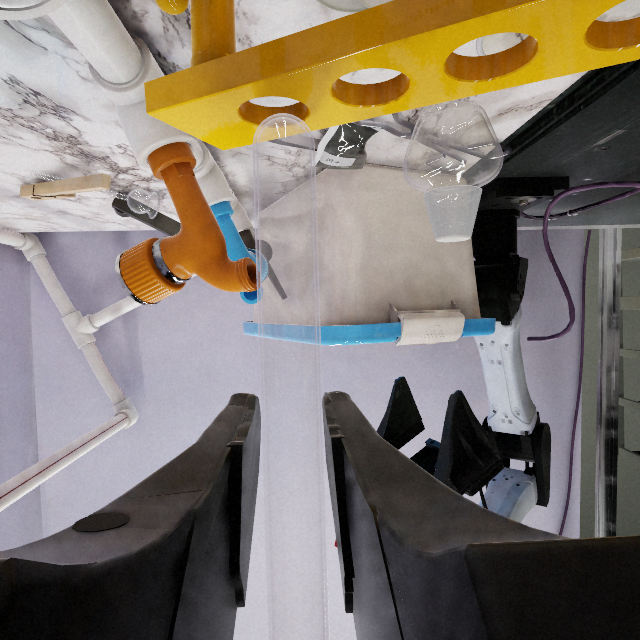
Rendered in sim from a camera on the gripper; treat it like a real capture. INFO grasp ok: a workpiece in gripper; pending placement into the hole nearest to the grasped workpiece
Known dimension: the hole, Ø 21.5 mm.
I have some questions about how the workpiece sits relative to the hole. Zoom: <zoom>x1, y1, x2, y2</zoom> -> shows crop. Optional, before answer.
<zoom>140, 60, 460, 380</zoom>
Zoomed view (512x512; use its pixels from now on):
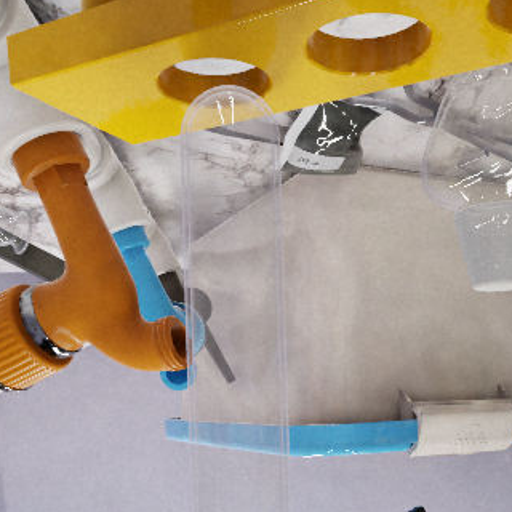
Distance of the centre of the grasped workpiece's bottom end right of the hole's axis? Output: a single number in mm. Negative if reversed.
2.8
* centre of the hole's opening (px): (214, 85)
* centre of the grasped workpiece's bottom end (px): (228, 89)
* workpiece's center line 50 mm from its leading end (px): (236, 344)
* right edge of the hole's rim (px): (270, 85)
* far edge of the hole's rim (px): (215, 107)
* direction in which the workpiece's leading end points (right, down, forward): [-0.03, -1.00, -0.01]
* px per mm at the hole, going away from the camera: 2.2
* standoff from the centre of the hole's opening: 0.9 mm
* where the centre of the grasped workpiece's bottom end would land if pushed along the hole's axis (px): (228, 85)
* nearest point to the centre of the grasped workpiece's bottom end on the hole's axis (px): (214, 89)
